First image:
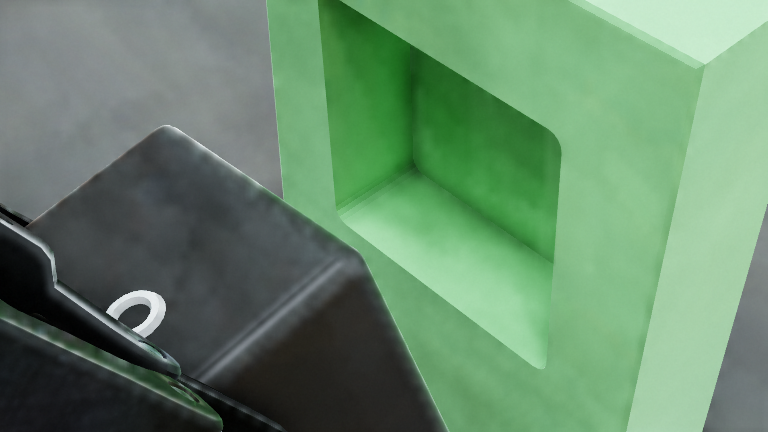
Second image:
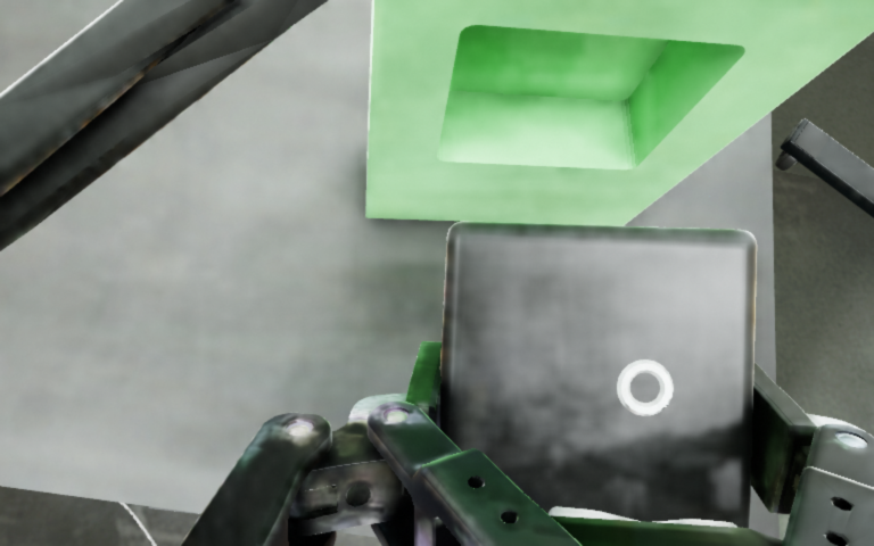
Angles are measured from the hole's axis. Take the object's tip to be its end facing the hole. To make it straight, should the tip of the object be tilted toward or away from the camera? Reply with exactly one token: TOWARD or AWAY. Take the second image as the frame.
AWAY
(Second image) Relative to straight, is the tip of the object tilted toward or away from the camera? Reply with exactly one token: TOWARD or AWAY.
TOWARD
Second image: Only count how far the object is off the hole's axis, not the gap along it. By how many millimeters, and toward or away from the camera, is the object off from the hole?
6 mm away from the camera.
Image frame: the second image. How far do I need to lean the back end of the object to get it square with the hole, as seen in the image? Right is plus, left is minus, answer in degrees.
6°
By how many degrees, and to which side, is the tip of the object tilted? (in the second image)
6° to the right
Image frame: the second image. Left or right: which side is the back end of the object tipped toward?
Left
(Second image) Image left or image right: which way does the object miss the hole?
Image right
